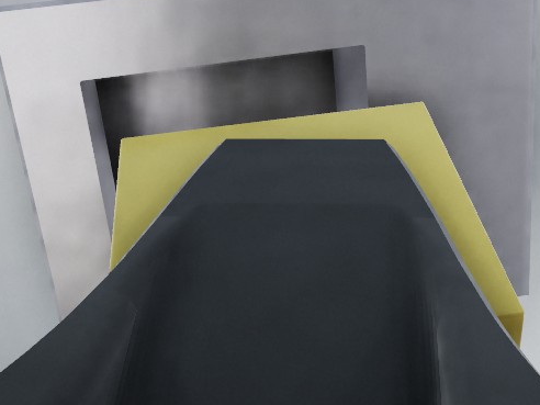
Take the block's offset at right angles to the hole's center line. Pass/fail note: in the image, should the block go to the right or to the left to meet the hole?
To the left
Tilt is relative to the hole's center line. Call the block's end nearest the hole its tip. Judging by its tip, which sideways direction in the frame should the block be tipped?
Left
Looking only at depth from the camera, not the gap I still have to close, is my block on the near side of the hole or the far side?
It's on the far side.
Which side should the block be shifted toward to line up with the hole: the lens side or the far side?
the lens side
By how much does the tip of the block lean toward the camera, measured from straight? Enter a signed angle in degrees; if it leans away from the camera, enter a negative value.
11°
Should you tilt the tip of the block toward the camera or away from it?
away
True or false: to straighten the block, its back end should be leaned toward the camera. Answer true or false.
true
